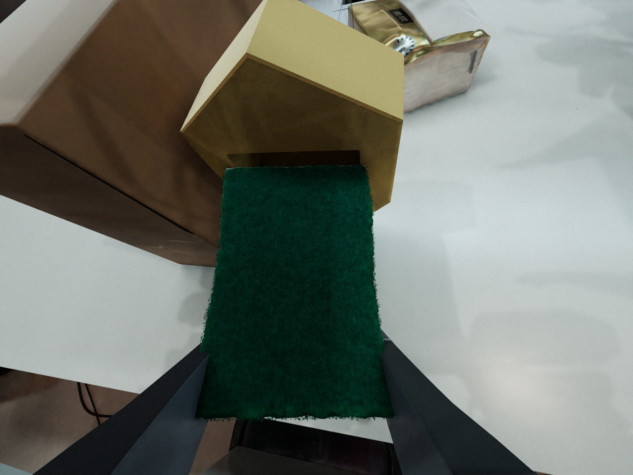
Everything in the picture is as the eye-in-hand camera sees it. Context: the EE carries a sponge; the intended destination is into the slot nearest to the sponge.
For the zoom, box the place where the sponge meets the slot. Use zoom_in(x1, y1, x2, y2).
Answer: zoom_in(120, 90, 490, 460)
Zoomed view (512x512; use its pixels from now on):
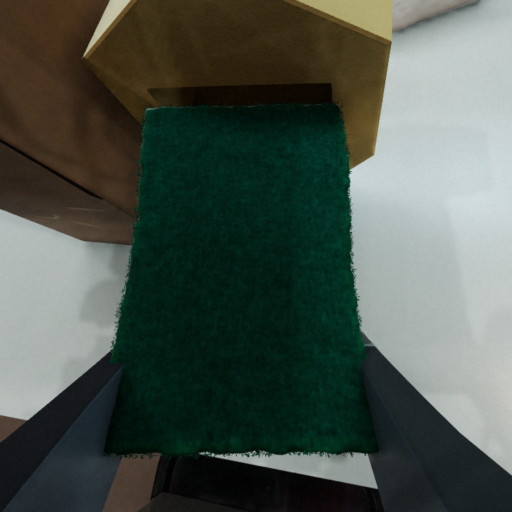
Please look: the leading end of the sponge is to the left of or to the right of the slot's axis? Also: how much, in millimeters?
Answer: 1.8 mm right
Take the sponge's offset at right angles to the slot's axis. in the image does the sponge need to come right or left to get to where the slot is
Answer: left
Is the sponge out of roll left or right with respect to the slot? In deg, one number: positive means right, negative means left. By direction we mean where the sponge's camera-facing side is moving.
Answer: 10.6
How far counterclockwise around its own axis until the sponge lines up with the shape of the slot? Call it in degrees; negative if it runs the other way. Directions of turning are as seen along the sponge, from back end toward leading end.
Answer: 10.6
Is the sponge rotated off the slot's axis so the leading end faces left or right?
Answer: left
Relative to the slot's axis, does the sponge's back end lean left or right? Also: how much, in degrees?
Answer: 9.0° right
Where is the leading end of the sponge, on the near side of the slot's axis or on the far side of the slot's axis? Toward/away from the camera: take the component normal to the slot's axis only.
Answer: near side
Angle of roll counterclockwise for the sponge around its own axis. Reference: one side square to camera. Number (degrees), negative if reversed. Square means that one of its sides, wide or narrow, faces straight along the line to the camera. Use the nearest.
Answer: 5.7
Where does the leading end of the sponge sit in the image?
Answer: (246, 125)
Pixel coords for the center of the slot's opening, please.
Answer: (243, 113)
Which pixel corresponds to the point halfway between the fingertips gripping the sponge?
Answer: (246, 335)
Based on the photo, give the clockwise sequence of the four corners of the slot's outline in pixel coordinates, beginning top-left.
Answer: (145, 88), (331, 82), (333, 137), (182, 135)
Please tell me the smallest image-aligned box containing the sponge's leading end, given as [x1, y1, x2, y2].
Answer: [142, 97, 342, 147]
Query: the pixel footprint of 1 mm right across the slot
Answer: 2.5
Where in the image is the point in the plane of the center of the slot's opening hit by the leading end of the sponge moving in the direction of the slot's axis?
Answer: (249, 109)
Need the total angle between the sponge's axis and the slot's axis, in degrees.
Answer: 9.1
